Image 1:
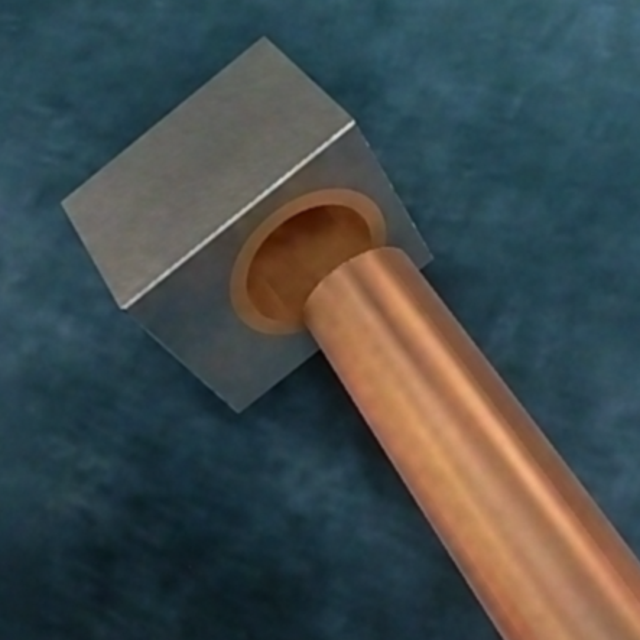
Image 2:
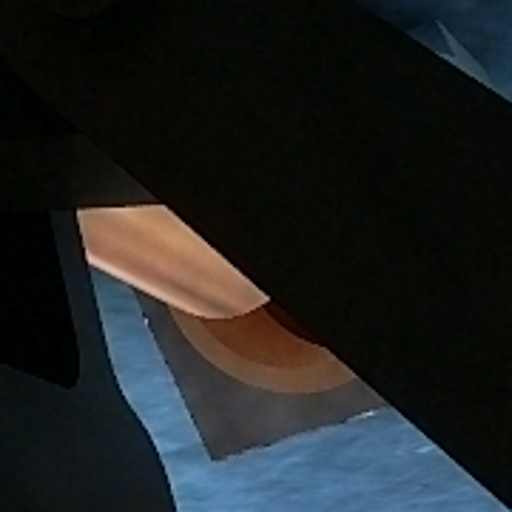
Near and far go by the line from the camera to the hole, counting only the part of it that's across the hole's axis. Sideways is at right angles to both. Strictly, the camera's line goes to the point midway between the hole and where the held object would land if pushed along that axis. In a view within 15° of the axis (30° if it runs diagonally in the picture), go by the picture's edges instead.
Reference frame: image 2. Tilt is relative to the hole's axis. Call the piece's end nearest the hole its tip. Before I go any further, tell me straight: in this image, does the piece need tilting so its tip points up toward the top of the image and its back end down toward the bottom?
Yes

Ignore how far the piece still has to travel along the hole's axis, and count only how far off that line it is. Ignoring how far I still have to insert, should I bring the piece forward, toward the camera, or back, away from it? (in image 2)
I should bring it forward.

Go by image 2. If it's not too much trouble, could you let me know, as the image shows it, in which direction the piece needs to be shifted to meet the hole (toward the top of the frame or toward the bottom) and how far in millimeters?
Toward the bottom of the frame, 6 mm
